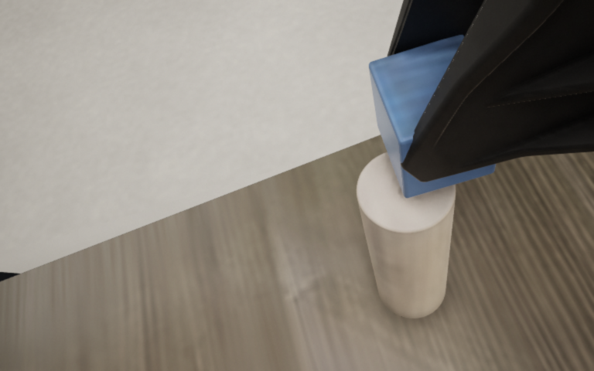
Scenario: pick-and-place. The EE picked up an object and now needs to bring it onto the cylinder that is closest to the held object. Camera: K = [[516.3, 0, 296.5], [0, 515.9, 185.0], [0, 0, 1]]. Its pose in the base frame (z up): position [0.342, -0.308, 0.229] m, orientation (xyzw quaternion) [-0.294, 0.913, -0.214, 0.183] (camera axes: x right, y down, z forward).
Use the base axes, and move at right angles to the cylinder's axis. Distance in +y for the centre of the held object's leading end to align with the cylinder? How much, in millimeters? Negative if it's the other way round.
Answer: 15
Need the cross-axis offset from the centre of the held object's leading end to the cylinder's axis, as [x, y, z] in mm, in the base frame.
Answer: [0.2, 15.3, 0.0]
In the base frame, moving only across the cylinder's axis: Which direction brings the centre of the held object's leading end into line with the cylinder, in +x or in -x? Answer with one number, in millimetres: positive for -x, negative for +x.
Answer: 0
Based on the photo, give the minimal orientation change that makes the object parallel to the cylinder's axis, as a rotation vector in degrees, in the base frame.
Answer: [0, -1, 0]
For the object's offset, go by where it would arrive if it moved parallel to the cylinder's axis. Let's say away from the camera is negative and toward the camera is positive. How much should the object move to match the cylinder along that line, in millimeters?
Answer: +13 mm
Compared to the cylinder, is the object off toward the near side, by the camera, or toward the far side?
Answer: Toward the far side, 13 mm.
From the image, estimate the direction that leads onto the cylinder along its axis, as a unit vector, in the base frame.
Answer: [0.00, 0.00, -1.00]
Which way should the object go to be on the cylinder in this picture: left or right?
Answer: left
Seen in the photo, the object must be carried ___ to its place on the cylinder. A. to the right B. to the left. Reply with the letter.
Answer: B
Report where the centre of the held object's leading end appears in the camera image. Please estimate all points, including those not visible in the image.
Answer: (432, 147)
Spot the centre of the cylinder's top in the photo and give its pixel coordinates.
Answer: (404, 187)
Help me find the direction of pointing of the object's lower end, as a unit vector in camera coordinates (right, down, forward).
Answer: [0.22, 0.50, 0.83]
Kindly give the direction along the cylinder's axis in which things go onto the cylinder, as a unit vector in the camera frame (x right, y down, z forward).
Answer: [0.21, 0.50, 0.84]
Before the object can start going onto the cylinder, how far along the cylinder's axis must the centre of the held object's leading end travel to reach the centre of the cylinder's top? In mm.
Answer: 3 mm
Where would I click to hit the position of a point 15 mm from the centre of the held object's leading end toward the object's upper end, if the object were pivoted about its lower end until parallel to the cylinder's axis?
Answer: (433, 117)
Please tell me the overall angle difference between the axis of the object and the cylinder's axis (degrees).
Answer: 1
